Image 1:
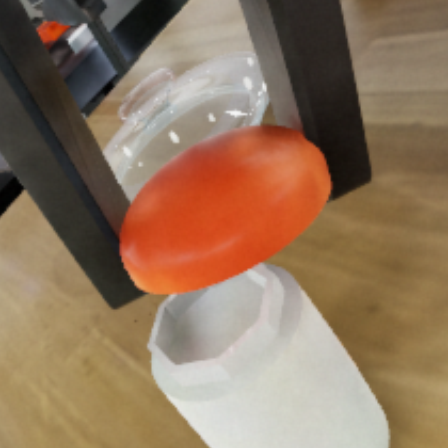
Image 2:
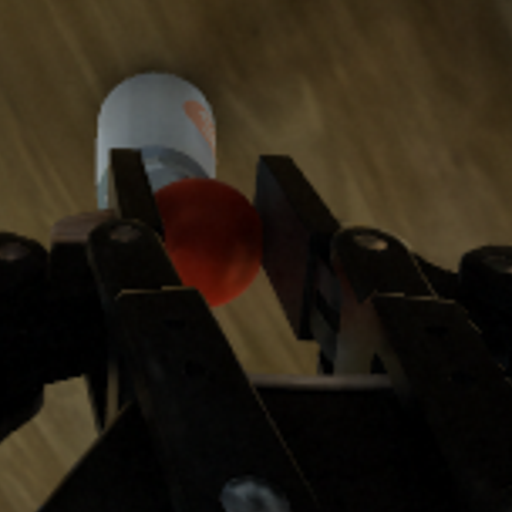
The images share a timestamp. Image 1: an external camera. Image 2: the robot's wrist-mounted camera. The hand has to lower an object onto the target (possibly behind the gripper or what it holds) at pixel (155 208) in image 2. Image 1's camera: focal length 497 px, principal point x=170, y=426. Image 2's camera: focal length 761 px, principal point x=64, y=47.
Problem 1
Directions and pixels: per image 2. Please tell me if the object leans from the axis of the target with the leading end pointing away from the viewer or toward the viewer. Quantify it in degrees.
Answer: away, 10°

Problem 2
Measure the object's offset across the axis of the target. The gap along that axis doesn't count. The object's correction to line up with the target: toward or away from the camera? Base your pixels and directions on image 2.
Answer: Toward

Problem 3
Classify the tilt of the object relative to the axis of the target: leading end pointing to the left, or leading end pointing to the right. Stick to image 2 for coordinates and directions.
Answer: left

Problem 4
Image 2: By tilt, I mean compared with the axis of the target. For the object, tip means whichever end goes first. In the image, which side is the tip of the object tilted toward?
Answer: Left

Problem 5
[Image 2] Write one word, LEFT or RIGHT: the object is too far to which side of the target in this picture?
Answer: RIGHT
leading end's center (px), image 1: x=225, y=228
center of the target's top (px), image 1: x=207, y=312
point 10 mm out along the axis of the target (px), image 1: x=174, y=270
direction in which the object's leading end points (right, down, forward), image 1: [0.45, 0.65, 0.61]
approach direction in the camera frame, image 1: [0.54, 0.47, 0.70]
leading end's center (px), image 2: x=196, y=239
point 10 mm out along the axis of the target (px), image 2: x=154, y=230
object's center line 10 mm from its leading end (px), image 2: x=204, y=258
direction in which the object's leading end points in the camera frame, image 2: [-0.01, -0.14, 0.99]
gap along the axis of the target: 1.1 cm
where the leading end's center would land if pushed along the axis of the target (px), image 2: x=194, y=213
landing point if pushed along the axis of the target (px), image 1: x=259, y=284
